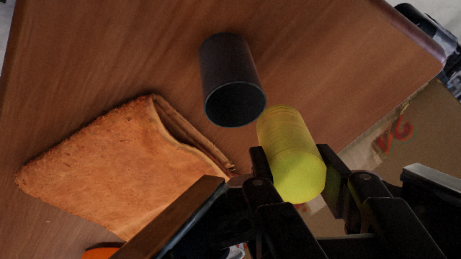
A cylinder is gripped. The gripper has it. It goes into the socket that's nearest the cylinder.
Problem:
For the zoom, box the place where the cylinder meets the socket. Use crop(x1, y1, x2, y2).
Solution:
crop(140, 9, 390, 259)
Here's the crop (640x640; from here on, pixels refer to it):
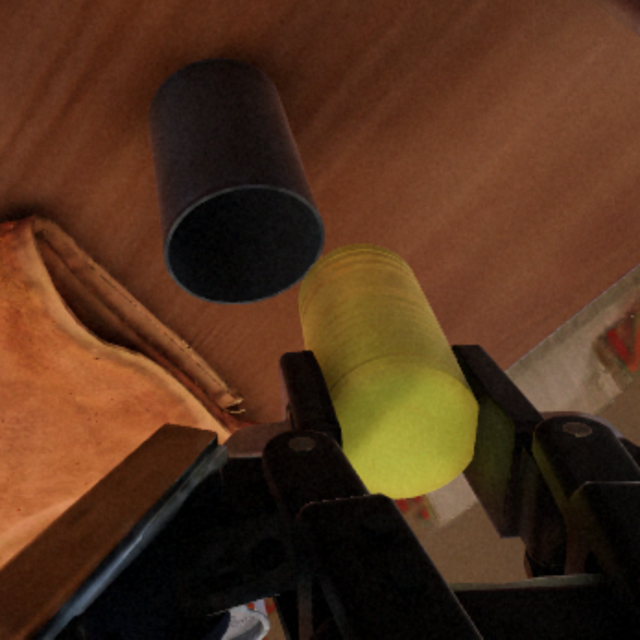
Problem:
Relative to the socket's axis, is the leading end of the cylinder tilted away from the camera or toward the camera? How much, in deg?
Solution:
23° away
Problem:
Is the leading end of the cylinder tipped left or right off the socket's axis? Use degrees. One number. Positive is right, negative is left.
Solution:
2
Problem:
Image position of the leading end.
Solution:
[358, 298]
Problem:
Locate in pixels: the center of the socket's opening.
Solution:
[245, 249]
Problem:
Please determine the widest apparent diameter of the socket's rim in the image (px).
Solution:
154
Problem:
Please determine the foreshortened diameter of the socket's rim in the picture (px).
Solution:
111
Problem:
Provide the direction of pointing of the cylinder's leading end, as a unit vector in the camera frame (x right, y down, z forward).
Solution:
[0.00, -0.43, 0.90]
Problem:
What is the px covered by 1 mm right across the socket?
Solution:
3.7
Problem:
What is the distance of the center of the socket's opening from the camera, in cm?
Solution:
22.3 cm
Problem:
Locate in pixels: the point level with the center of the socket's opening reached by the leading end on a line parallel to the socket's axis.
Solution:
[334, 229]
